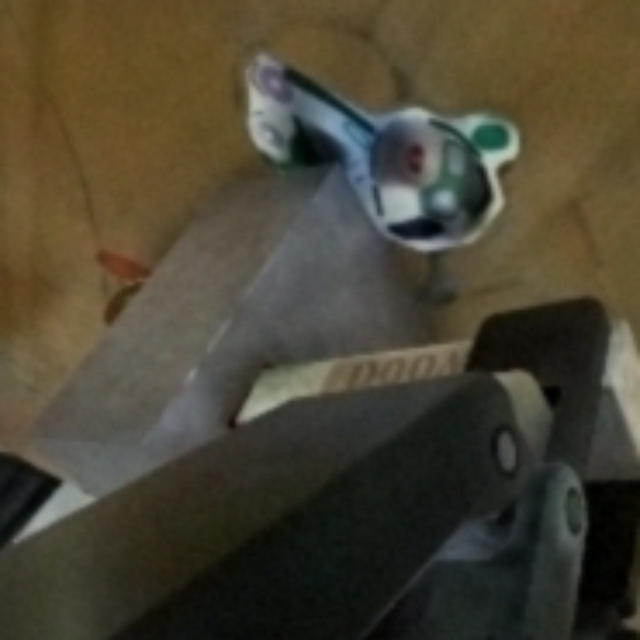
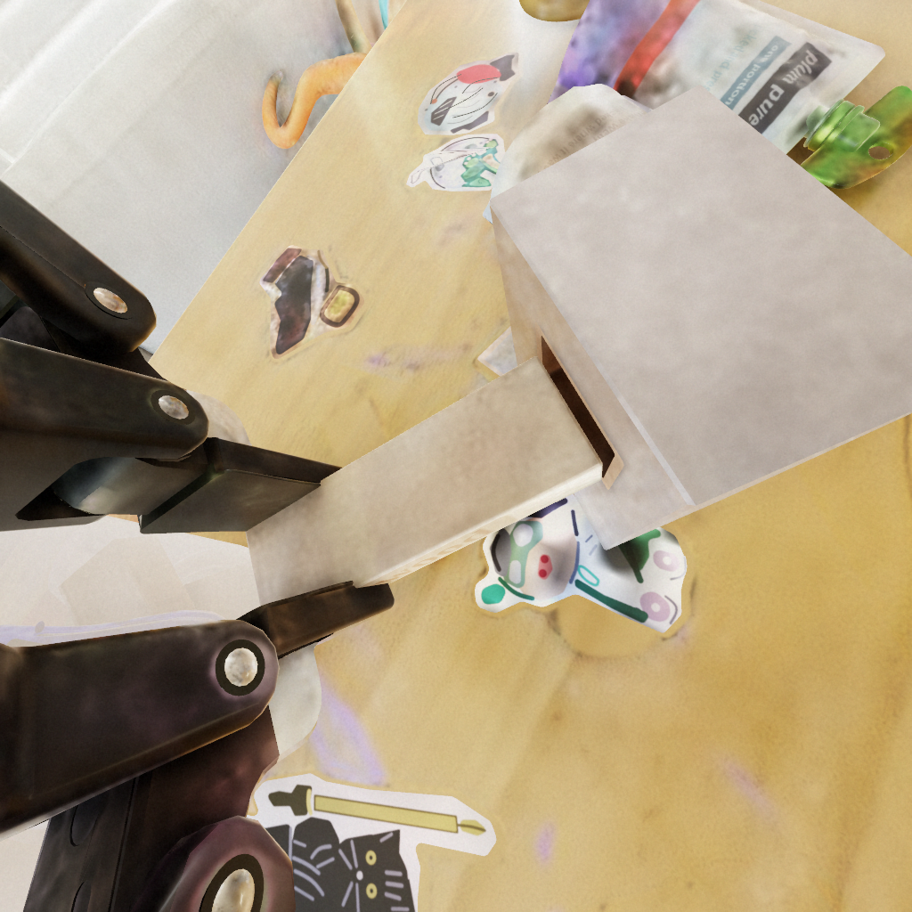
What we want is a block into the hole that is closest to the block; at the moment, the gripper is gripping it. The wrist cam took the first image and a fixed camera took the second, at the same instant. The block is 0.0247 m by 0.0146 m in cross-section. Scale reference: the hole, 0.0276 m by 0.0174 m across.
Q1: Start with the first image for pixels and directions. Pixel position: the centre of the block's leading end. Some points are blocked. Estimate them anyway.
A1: (281, 433)
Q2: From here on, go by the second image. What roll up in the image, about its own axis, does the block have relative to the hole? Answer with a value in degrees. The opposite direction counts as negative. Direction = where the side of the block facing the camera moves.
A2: -1
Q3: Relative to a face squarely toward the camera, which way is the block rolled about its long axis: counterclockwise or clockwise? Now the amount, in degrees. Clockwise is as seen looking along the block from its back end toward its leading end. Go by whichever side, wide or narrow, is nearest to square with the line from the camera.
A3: 18° counterclockwise
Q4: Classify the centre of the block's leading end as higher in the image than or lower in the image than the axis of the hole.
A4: Lower
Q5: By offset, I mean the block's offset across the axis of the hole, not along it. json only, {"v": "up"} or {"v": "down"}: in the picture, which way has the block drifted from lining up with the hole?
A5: {"v": "down"}
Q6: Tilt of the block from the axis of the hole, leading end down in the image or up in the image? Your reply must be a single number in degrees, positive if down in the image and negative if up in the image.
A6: -3
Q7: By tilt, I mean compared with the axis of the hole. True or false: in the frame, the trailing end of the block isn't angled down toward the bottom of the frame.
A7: False
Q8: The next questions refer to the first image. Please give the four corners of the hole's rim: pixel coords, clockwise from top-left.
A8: (267, 360), (332, 442), (298, 504), (226, 424)
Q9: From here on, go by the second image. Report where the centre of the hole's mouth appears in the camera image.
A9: (573, 409)
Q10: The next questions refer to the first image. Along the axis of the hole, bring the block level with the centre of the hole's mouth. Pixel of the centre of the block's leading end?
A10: (275, 433)
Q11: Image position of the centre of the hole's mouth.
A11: (283, 434)
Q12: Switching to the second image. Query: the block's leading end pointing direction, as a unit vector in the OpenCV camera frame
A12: [0.86, -0.47, -0.20]
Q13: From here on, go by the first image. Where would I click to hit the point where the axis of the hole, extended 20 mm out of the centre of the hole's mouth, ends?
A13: (356, 438)
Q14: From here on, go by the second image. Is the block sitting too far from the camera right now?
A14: No
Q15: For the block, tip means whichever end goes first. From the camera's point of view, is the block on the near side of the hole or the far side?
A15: The near side.
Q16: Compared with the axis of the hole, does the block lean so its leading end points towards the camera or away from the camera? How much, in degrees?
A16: 6° towards
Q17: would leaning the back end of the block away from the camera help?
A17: no
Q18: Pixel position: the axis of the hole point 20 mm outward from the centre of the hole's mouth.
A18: (483, 452)
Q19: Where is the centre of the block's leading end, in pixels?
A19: (570, 418)
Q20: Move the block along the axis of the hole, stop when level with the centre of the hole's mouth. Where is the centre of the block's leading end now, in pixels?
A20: (578, 414)
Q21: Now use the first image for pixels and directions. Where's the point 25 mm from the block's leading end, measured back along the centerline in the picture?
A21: (380, 425)
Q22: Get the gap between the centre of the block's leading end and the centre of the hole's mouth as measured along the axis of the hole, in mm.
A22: 1.6
